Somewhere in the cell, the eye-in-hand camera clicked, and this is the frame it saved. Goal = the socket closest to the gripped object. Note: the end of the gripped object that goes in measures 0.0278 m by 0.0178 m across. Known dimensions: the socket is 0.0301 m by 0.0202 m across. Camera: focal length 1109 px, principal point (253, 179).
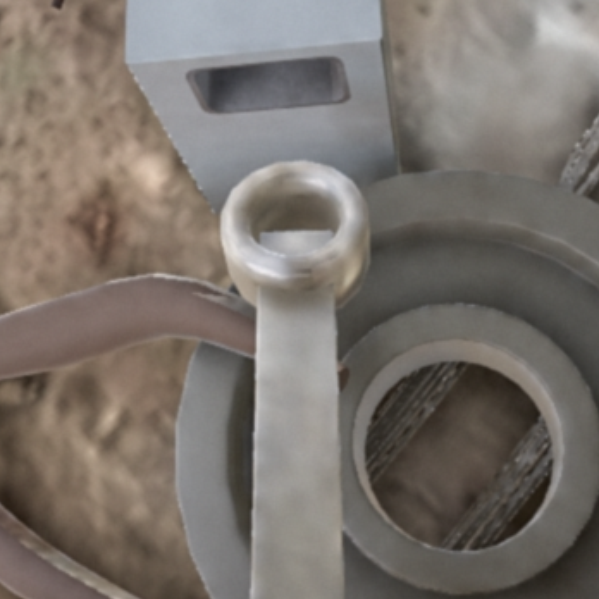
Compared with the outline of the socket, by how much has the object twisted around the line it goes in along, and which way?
Clockwise, 5°.

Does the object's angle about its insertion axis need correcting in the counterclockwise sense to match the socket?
Yes.

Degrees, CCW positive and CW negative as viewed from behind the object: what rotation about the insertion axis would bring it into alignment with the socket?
5°

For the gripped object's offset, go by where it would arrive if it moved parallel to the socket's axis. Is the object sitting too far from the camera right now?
No

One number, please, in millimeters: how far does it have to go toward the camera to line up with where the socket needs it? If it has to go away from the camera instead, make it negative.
-6 mm

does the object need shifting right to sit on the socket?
no

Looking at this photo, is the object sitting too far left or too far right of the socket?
It's sitting too far right.

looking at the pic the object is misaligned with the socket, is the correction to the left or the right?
to the left

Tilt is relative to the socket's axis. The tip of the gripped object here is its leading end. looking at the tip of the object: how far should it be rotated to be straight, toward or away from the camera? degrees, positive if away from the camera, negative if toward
-17°
